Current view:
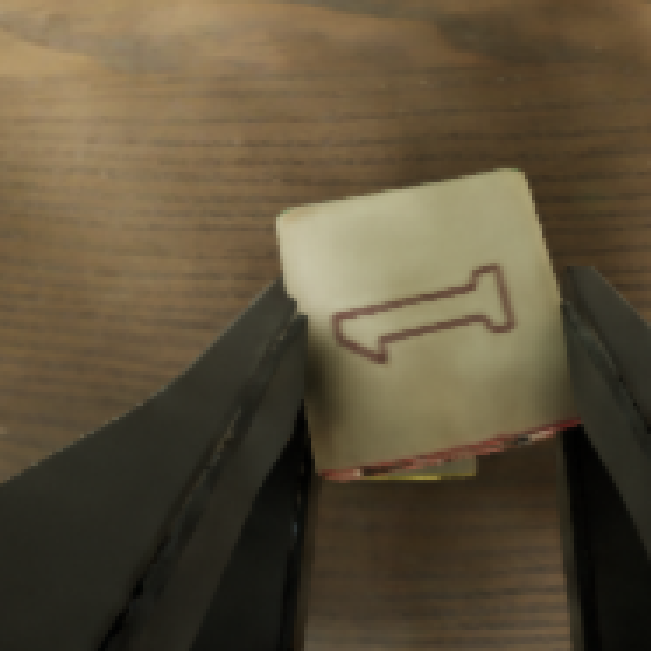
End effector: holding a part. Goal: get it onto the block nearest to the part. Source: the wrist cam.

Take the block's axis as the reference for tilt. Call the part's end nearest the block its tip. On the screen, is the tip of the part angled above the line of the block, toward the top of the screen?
No
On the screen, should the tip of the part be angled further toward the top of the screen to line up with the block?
Yes
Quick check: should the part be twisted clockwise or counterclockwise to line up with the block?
clockwise
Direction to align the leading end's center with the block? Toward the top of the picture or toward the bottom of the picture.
Down
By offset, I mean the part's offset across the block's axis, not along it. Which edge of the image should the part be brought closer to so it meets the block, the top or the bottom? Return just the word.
bottom
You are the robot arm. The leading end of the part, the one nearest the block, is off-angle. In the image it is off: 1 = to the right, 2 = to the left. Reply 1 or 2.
2
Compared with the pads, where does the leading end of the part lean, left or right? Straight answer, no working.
Left
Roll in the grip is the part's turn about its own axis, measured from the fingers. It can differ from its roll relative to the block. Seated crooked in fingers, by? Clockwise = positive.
-12°
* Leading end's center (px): [422, 361]
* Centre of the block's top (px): [374, 382]
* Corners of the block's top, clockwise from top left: [281, 286], [465, 282], [474, 477], [279, 479]
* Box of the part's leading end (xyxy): [305, 245, 546, 481]
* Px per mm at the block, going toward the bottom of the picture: 6.4
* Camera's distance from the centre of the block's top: 12.2 cm
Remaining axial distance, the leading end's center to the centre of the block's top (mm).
Can't tell exactly when looking along the axis: probably 1 to 14 mm. A side view would help.
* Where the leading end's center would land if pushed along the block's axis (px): [423, 366]
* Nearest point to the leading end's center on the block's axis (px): [370, 378]
